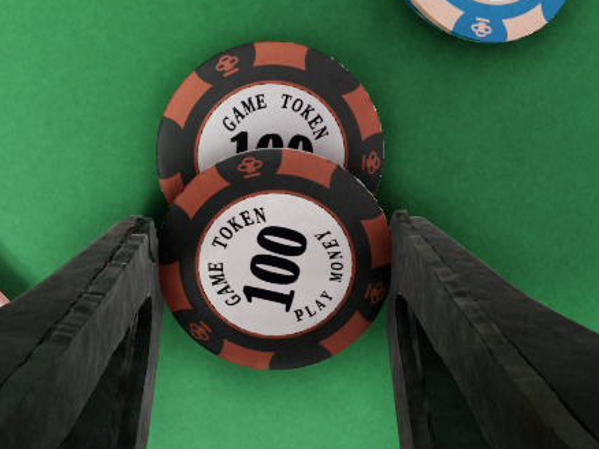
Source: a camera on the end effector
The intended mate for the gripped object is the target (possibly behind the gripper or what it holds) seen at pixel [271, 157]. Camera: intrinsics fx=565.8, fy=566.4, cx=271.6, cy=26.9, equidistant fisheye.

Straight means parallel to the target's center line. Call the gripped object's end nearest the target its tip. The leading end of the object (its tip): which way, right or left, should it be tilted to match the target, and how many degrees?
Left, 3.0°
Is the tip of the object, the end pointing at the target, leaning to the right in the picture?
Yes
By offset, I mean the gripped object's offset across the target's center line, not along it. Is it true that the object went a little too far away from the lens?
Yes
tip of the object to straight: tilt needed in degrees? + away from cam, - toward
-5.9°
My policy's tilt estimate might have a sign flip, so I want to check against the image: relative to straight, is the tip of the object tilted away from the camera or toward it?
The tip is tilted away from the camera.
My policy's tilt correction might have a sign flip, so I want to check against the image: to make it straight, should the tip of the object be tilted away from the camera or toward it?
The tip should be tilted toward the camera.
